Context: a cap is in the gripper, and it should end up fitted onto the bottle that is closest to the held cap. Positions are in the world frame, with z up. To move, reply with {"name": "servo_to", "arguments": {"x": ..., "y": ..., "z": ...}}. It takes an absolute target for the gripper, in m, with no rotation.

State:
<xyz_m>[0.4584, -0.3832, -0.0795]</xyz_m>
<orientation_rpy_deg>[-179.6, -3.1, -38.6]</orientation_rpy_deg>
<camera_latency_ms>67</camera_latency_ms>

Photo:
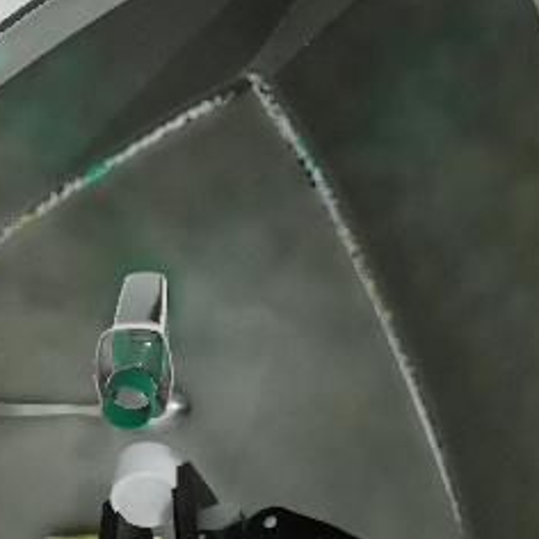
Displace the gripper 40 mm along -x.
{"name": "servo_to", "arguments": {"x": 0.4184, "y": -0.3832, "z": -0.0795}}

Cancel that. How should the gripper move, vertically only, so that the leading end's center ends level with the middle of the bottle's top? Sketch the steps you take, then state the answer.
Now at [0.4584, -0.3832, -0.0795]
Move by [0.0000, 0.0000, -0.0286]
x: 0.4584 + 0.0000 = 0.4584
y: -0.3832 + 0.0000 = -0.3832
z: -0.0795 - 0.0286 = -0.1081
So: {"name": "servo_to", "arguments": {"x": 0.4584, "y": -0.3832, "z": -0.1081}}
